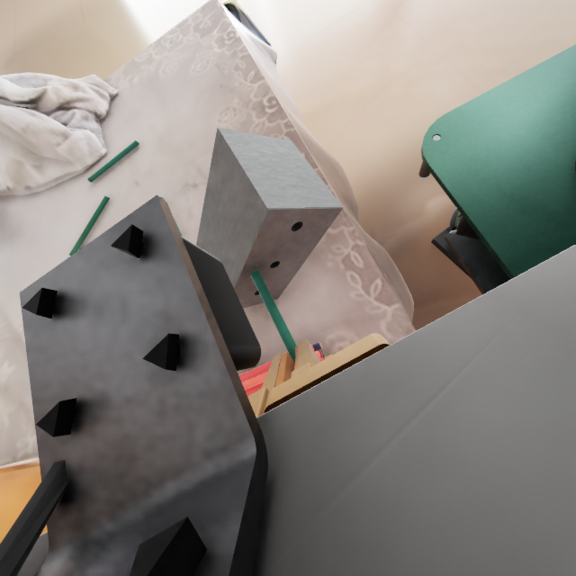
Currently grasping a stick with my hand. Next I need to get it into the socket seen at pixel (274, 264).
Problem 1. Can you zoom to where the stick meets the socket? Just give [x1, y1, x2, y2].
[180, 230, 290, 340]
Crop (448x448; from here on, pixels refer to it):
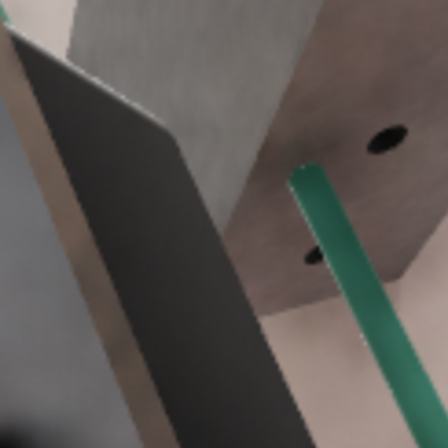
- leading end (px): x=304, y=172
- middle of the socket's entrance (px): x=387, y=139
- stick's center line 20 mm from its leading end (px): x=369, y=303
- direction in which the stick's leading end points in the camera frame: [-0.45, -0.83, 0.33]
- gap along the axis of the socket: 2.4 mm
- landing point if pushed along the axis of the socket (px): x=296, y=158
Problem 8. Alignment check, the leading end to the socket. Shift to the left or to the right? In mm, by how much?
12.0 mm right
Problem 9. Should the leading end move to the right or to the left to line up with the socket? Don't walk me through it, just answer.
right
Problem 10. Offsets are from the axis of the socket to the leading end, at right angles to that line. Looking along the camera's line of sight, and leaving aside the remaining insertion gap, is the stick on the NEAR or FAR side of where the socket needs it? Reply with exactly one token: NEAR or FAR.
NEAR
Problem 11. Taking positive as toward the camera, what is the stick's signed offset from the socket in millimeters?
+7.8 mm
